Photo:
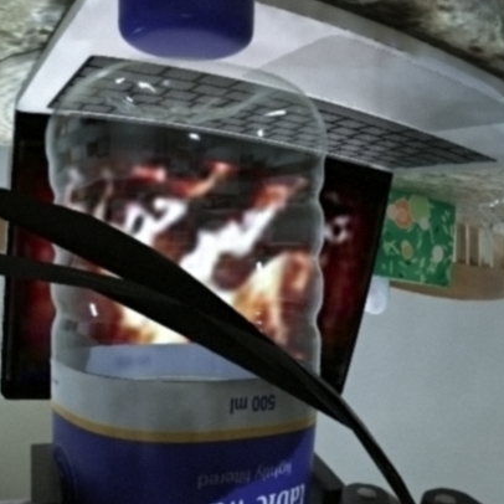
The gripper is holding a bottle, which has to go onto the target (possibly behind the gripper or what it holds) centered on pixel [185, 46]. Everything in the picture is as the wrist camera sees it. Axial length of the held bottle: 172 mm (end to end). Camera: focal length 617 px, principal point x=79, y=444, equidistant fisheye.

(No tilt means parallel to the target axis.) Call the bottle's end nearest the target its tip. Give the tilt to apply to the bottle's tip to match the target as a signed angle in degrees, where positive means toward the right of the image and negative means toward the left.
+3.4°

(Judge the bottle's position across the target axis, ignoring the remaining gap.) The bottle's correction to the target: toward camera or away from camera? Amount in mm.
Toward camera, 8.6 mm.
